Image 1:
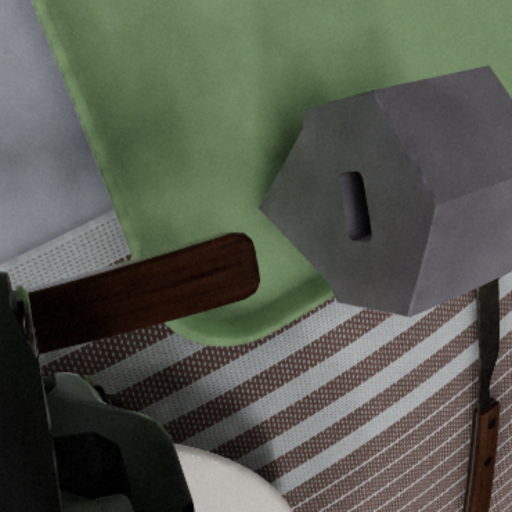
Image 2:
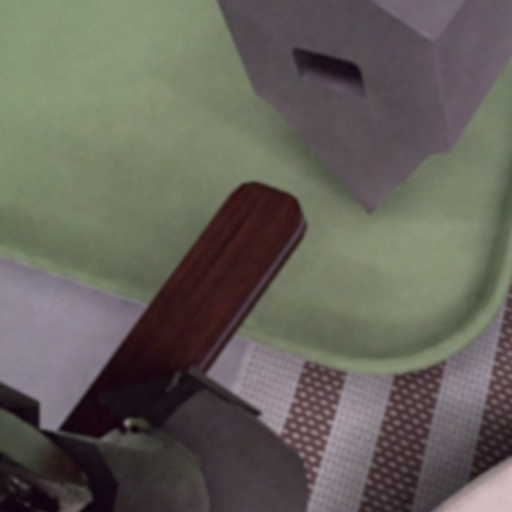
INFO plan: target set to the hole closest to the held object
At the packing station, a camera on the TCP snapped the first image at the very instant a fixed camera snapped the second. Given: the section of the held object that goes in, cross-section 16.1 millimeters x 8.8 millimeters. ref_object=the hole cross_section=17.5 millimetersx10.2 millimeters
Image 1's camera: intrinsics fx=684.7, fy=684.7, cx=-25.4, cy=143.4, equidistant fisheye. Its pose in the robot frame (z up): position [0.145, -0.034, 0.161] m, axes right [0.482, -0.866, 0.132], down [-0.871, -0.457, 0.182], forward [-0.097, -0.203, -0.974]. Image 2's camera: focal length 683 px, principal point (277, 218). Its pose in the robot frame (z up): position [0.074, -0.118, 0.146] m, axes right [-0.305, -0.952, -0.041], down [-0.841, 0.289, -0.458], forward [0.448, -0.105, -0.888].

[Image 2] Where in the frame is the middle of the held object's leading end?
(279, 197)
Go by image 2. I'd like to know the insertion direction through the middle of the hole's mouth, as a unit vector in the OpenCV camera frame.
[0.55, -0.75, 0.36]
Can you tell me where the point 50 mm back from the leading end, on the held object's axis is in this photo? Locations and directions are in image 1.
(49, 316)
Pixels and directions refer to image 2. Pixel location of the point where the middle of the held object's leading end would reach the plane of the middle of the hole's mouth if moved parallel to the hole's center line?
(356, 94)
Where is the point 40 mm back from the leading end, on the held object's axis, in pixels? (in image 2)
(158, 367)
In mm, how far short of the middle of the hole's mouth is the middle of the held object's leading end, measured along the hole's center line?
29.6 mm
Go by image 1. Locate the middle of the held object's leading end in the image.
(251, 260)
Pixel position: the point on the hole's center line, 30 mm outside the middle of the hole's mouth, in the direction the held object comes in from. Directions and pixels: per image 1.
(254, 235)
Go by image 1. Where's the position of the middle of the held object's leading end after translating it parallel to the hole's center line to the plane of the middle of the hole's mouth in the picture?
(349, 230)
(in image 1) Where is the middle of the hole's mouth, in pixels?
(355, 206)
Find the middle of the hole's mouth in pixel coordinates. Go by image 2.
(328, 72)
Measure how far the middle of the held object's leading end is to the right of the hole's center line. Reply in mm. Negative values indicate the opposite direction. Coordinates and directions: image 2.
7.6
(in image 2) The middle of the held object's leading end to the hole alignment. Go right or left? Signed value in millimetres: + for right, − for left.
-7.6
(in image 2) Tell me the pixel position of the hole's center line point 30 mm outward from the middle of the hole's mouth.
(248, 175)
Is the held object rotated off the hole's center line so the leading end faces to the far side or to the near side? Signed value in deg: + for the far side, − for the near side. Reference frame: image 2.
1
